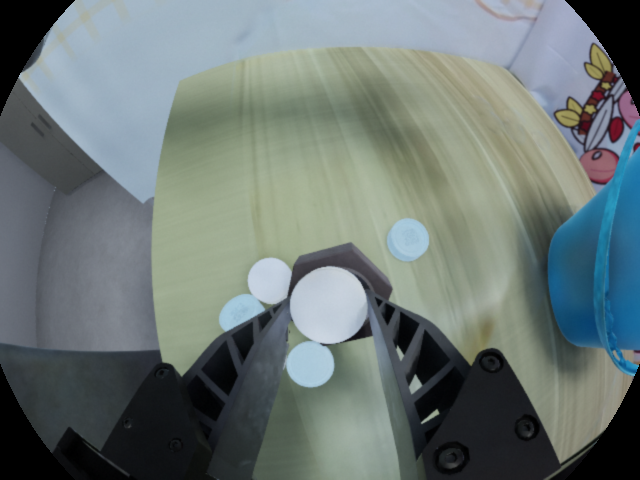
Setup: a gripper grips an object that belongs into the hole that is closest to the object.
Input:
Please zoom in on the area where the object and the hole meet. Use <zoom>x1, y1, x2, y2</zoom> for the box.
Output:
<zoom>240, 240, 400, 400</zoom>
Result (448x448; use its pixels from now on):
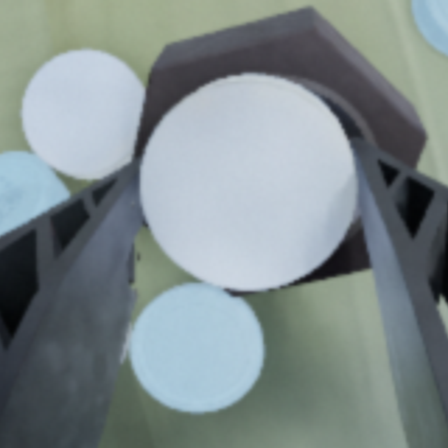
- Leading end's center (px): (252, 173)
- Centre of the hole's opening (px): (270, 178)
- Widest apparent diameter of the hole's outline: 203 px
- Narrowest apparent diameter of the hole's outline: 178 px
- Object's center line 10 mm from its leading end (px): (247, 187)
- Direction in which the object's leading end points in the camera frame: [0.12, 0.04, 0.99]
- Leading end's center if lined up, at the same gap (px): (269, 192)
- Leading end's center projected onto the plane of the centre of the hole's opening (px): (254, 159)
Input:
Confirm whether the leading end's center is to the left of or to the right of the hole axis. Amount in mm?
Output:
Left, 3.0 mm
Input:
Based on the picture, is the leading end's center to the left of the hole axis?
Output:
Yes
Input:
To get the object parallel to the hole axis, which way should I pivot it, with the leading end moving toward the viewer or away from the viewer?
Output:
Toward
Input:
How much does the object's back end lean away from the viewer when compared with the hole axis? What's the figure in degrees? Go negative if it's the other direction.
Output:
-14.8
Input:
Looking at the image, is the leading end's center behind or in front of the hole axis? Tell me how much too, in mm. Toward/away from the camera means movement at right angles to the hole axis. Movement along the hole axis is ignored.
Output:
In front, 3.2 mm
